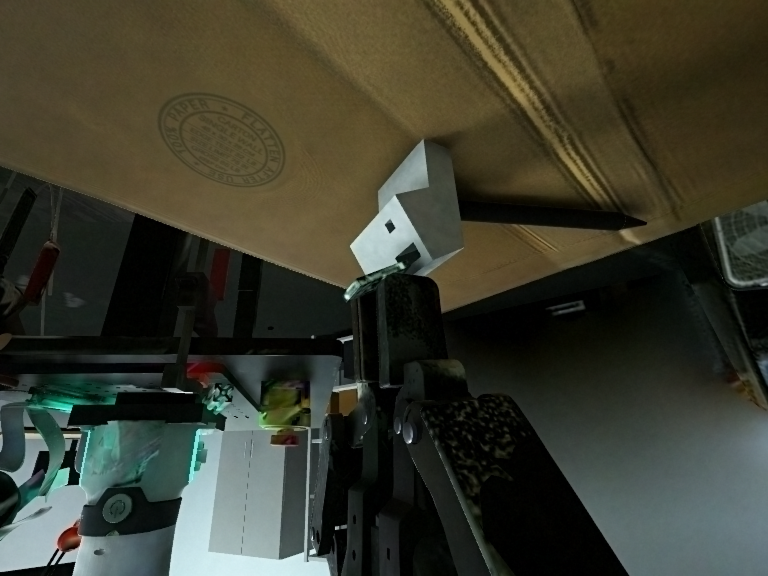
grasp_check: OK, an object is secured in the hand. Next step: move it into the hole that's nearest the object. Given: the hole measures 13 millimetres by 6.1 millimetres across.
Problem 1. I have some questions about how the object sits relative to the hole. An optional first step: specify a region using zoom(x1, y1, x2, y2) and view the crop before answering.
zoom(320, 190, 460, 330)
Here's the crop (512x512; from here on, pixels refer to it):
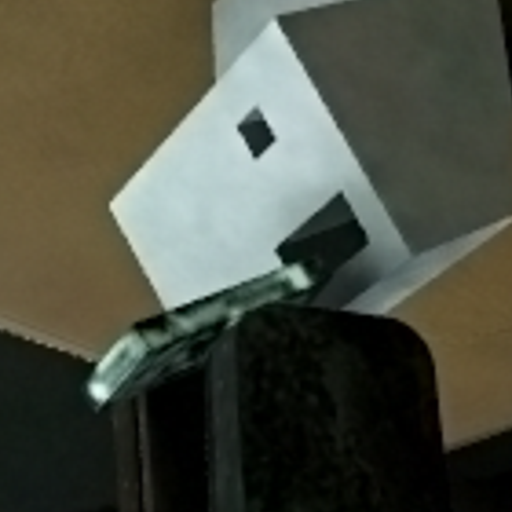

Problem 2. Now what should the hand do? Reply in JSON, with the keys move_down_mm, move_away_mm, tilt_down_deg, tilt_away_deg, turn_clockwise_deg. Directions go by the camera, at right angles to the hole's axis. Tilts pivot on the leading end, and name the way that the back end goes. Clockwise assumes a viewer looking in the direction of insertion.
{"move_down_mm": -4.0, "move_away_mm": 0.3, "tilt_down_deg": 0, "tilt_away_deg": -6, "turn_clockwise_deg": 11}

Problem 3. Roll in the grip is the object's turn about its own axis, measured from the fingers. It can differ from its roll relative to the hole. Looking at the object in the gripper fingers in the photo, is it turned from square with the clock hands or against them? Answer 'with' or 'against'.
against

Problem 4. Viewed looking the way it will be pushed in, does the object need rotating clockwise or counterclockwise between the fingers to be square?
clockwise
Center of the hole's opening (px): (320, 245)
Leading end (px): (309, 292)
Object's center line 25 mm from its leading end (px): (105, 374)
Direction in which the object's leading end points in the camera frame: [0.78, -0.33, 0.53]
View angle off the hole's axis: 47°
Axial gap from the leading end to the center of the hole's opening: 4.1 mm
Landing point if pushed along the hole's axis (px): (336, 281)
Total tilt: 6°
